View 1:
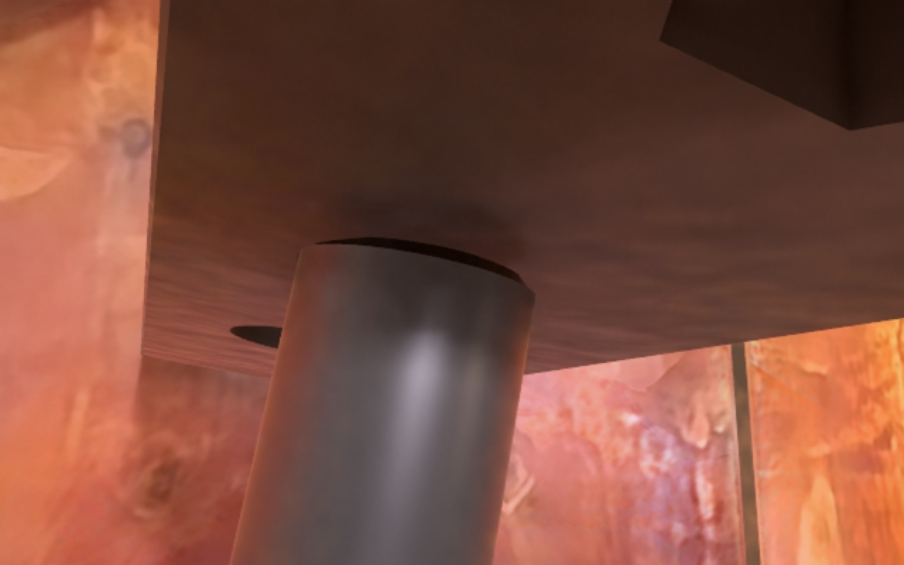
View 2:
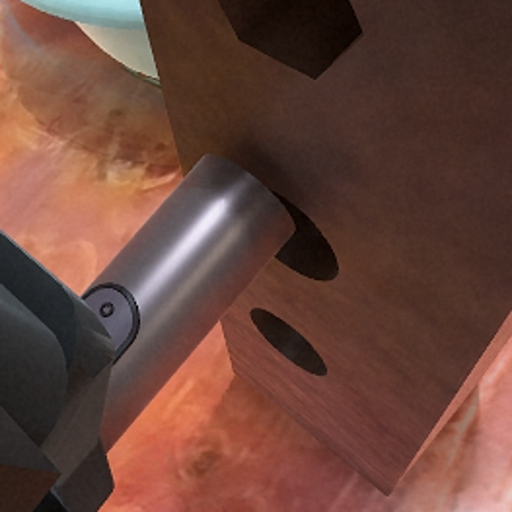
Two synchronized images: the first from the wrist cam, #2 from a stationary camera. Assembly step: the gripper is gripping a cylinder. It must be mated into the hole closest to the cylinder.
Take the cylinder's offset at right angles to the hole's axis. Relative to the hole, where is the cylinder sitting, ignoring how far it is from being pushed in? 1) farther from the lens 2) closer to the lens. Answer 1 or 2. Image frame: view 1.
2
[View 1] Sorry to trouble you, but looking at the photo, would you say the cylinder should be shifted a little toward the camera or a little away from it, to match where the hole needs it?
away
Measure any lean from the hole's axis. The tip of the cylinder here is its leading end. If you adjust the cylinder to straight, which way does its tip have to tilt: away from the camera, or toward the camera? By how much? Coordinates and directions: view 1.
Away from the camera, 6 degrees
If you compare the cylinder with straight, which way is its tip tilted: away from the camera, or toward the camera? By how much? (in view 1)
Toward the camera, 6 degrees
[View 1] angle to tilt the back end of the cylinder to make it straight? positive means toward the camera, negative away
+6°
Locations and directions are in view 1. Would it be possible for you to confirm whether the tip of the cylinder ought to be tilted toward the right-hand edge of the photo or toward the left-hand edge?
It ought to be tilted toward the left-hand edge.
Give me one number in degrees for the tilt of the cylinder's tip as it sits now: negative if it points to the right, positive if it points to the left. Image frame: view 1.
-2°
